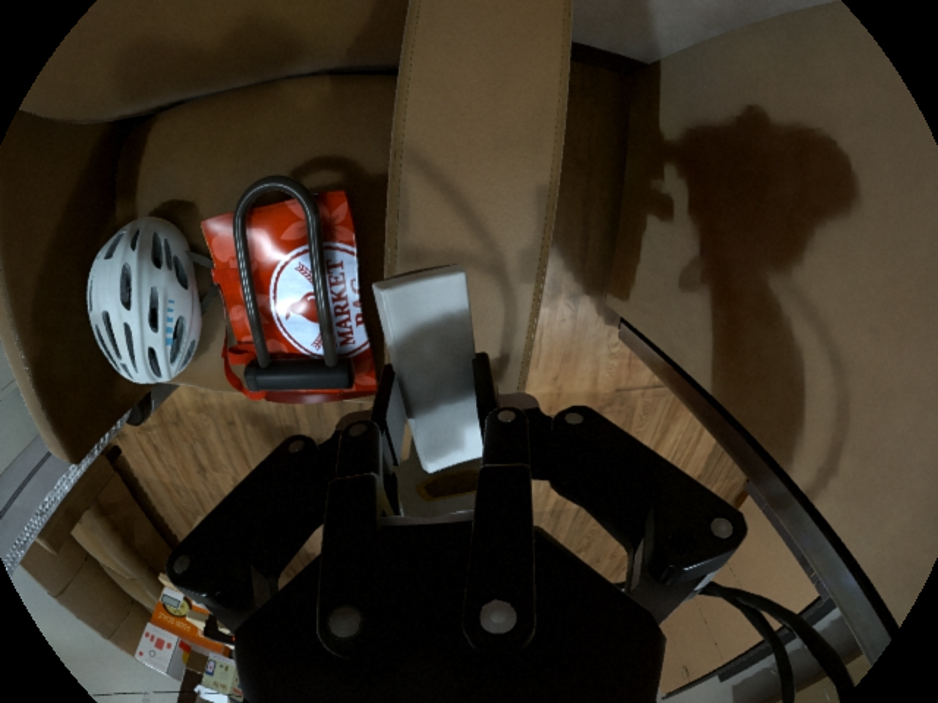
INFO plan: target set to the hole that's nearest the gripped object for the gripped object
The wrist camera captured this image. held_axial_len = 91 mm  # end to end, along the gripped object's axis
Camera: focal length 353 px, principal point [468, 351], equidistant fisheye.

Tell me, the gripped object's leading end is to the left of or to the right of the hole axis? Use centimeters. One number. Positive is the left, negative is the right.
0.31
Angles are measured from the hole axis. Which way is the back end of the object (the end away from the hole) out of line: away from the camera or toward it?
Toward it
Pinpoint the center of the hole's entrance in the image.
[459, 483]
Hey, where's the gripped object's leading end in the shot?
[455, 460]
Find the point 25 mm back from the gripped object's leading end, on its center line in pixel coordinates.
[447, 422]
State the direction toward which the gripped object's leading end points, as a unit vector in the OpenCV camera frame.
[0.11, 0.85, 0.52]
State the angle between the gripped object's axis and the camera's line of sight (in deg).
41
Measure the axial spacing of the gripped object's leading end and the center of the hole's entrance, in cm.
1.71
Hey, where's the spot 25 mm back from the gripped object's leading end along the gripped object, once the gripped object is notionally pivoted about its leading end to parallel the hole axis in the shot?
[459, 418]
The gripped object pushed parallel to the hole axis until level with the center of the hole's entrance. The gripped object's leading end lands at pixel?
[453, 484]
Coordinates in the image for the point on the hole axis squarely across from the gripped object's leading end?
[461, 459]
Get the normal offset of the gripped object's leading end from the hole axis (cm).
0.33
